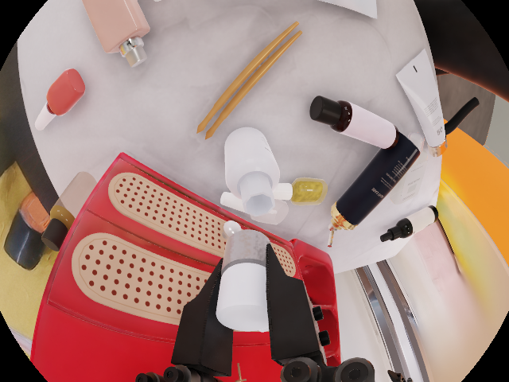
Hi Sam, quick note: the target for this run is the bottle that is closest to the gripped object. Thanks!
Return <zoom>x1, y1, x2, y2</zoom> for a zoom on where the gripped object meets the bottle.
<zoom>100, 130, 340, 370</zoom>
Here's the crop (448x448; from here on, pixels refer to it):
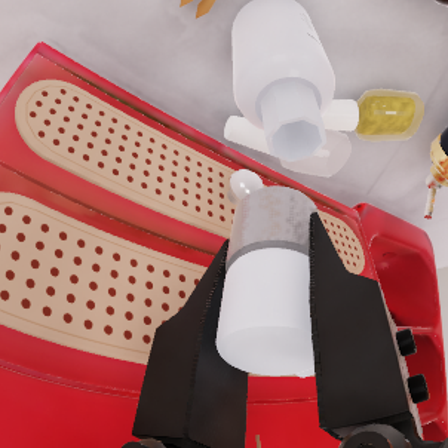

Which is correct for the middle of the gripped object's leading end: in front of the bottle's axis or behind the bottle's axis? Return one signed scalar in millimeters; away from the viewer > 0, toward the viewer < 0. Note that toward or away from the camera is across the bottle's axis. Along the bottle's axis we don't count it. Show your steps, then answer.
Leading end at (276, 218), bottle at (296, 140)
Gap along the axis ≈ 22.4 mm
Pushed straight on, it lands at (268, 163)
Its miss has a component of 17.4 px away from the viewer
Scale that way ≈ 2.11 px/mm
Offset = 17.4 / 2.11 = 8.2 mm
Answer: 8.2

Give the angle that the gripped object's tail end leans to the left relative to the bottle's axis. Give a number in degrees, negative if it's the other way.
5

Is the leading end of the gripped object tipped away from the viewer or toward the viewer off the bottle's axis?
Away

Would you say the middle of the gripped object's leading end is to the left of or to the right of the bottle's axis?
Left

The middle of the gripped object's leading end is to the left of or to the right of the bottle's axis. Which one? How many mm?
Left, 10.3 mm
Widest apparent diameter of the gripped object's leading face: 85 px
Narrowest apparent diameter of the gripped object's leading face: 64 px
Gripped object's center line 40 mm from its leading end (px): (274, 336)
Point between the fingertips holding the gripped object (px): (275, 229)
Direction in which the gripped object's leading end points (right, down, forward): [-0.01, -0.41, 0.91]
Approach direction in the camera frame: [-0.14, -0.64, 0.76]
